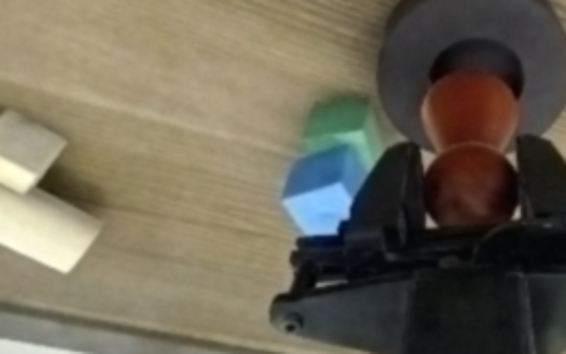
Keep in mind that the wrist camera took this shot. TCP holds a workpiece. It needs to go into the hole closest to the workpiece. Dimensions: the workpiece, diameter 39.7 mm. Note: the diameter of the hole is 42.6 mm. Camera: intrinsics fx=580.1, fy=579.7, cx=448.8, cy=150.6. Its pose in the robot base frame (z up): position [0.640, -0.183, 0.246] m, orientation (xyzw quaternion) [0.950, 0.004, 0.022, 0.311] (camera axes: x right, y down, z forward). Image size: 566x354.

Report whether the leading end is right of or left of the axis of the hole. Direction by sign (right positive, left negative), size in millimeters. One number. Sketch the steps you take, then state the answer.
Leading end at [469, 113], hole at [476, 82]
Gap along the axis ≈ 20.5 mm
Pushed straight in, it lands at [466, 88]
Its miss has a component of 10.2 px left
Scale that way ≈ 2.27 px/mm
Offset = 10.2 / 2.27 = 4.5 mm
So: -4.5
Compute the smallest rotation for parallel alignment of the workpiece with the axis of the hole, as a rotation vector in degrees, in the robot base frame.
[6, 4, 0]
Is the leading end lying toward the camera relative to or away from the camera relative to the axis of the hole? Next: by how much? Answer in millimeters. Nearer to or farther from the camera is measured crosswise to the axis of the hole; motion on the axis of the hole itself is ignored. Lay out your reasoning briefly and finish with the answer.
Leading end at [469, 113], hole at [476, 82]
Gap along the axis ≈ 20.5 mm
Pushed straight in, it lands at [466, 88]
Its miss has a component of 4.6 px away from the camera
Scale that way ≈ 1.97 px/mm
Offset = 4.6 / 1.97 = 2.3 mm
So: away, 2.3 mm
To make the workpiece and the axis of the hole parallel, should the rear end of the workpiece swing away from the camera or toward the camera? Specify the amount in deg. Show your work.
Leading end at [469, 113]
50 mm back along its center line: [470, 179]
If it were straight, that would be at [479, 191]
The difference has a component of 12.2 px toward the camera
At about 2.24 px/mm, that's 12.2 / 2.24 = 5.4 mm
Its rear end leans asin(5.4 / 50) = 6° that way, so its leading end points away from the camera
So: away, 6°
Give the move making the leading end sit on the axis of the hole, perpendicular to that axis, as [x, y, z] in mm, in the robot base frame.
[4.1, 3.1, 0.0]
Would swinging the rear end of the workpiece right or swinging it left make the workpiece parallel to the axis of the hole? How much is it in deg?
right, 3°
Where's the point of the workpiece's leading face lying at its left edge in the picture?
[422, 119]
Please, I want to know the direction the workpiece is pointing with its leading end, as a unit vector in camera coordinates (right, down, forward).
[0.02, -0.51, 0.86]
